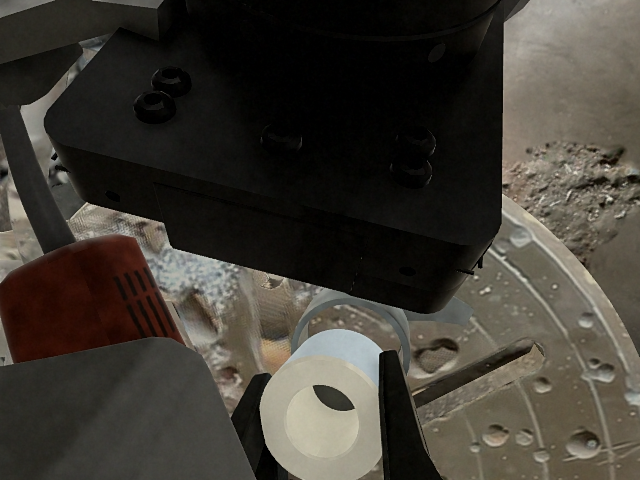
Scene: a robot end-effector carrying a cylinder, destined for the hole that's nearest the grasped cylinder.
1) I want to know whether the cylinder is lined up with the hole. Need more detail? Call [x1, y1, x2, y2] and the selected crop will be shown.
[190, 210, 460, 480]
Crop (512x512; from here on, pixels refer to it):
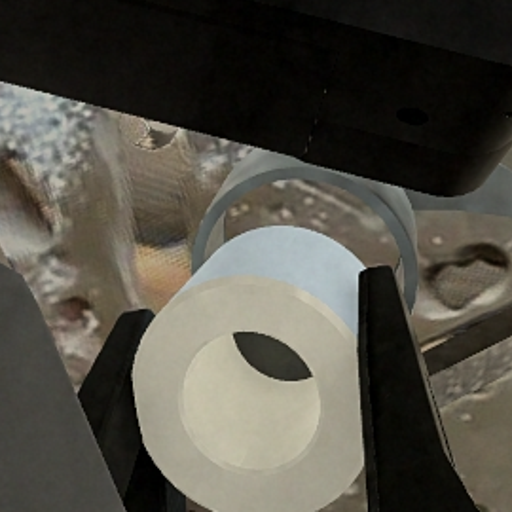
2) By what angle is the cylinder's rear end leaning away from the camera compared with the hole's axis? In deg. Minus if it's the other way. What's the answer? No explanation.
-6
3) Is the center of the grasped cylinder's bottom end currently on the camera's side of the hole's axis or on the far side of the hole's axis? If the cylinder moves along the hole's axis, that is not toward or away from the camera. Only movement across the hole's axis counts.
far side
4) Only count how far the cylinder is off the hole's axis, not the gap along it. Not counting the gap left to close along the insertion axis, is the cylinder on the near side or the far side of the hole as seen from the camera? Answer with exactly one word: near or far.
far
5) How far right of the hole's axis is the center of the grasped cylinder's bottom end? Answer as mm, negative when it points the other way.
-0.5
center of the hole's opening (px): [301, 276]
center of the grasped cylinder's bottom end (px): [287, 323]
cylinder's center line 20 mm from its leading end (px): [265, 368]
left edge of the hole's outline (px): [204, 249]
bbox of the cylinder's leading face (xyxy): [190, 224, 388, 422]
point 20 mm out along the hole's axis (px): [288, 329]
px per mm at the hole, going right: 5.8
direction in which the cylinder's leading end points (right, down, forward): [0.20, -0.04, 0.98]
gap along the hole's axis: 3.5 mm
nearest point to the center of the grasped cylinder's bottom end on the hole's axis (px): [299, 284]
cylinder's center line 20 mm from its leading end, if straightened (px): [271, 384]
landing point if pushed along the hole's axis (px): [289, 314]
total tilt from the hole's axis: 8 deg
